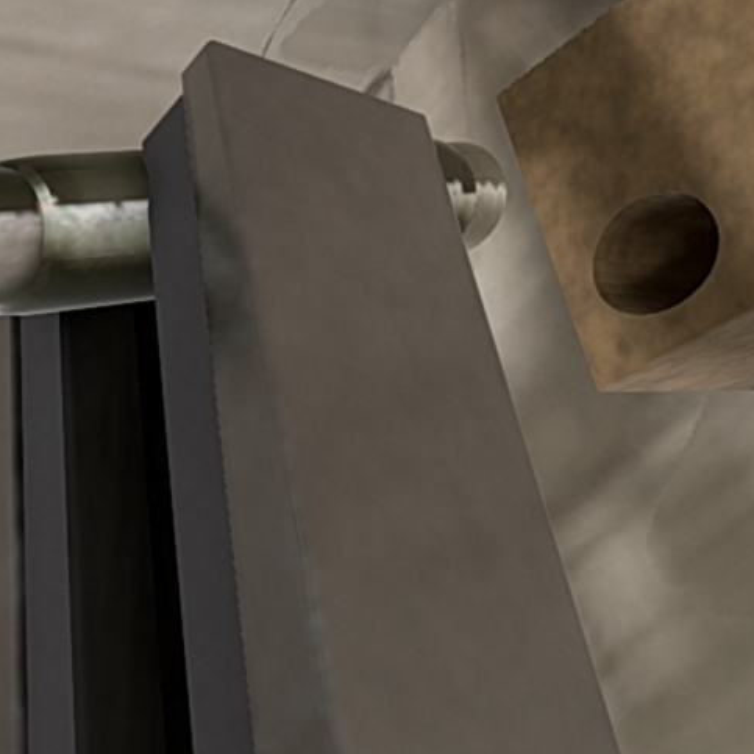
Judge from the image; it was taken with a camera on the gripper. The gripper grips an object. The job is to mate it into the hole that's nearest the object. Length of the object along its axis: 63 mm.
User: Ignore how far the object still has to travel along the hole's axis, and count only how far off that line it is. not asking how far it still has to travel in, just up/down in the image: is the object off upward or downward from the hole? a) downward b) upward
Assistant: b
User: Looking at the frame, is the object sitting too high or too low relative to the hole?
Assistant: Too high
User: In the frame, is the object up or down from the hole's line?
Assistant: It's up from the line in the frame.
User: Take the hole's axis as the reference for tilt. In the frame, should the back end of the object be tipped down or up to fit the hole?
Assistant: up
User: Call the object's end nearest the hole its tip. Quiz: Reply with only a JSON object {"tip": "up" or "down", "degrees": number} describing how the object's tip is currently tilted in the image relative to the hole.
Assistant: {"tip": "up", "degrees": 8}
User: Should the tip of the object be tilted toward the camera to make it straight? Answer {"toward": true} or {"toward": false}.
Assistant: {"toward": true}
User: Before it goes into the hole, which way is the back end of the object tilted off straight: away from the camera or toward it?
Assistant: The back end is tilted 4° toward the camera.
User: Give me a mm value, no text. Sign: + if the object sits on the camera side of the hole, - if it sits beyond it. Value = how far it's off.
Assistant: -4.7
